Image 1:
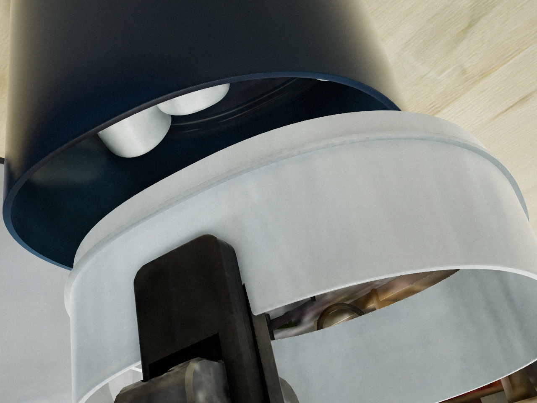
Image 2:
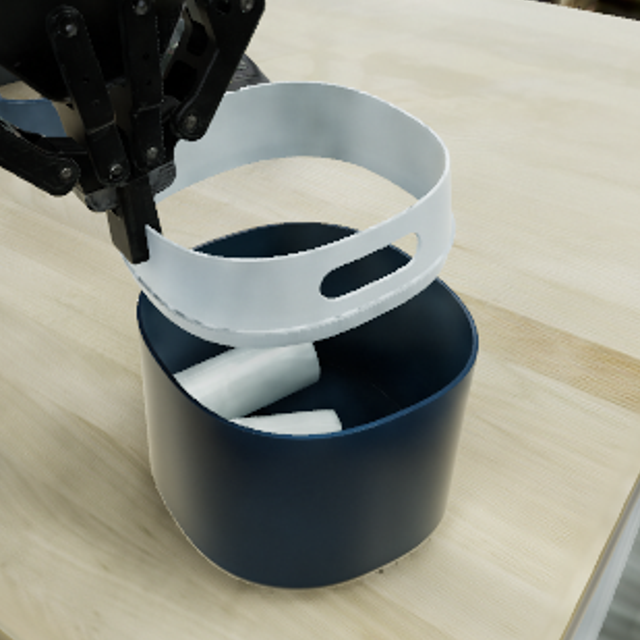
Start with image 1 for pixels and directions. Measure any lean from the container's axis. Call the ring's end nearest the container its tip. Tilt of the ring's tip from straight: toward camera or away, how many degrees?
Away, 6°

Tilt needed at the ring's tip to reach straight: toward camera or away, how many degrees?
Toward, 6°

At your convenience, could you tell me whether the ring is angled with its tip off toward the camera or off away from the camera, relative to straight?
Away

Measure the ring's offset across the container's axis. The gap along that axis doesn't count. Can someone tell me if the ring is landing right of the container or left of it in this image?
It's landing right of it.

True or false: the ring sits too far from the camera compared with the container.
False
